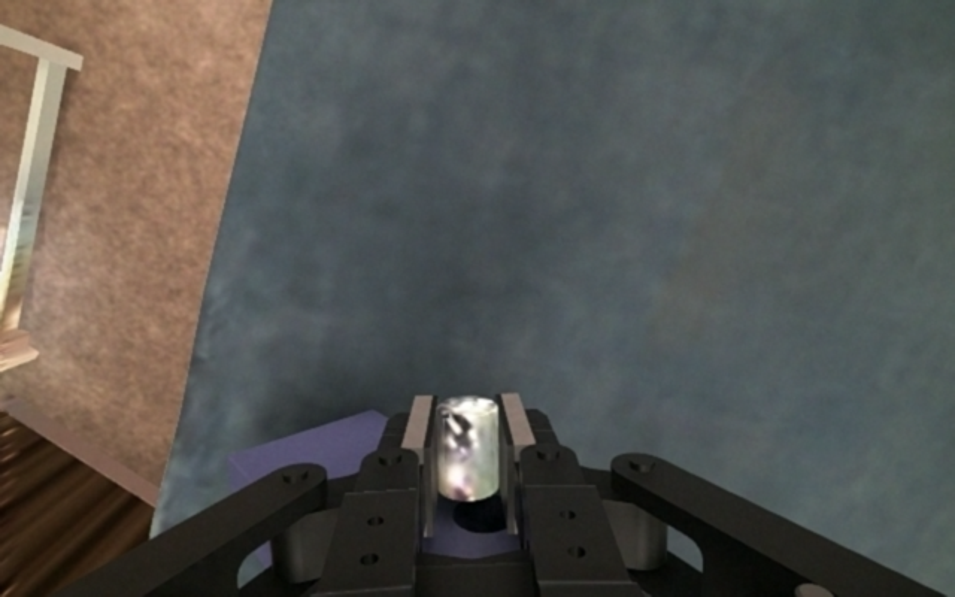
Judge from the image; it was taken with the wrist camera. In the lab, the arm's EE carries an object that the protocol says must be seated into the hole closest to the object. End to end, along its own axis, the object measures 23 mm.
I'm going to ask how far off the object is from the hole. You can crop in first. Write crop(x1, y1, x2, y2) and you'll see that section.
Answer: crop(360, 367, 590, 597)
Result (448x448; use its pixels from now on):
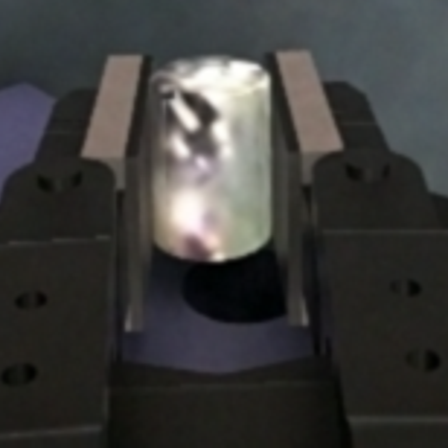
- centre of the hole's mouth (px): [245, 283]
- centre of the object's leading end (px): [212, 231]
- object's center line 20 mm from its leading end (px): [211, 95]
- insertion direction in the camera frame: [0.01, 0.98, 0.20]
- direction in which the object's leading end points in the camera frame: [0.01, 0.99, 0.13]
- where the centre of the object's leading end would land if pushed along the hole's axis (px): [213, 284]
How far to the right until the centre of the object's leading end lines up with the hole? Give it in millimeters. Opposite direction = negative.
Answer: +4.6
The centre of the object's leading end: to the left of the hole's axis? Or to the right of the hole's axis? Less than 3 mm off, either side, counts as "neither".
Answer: left
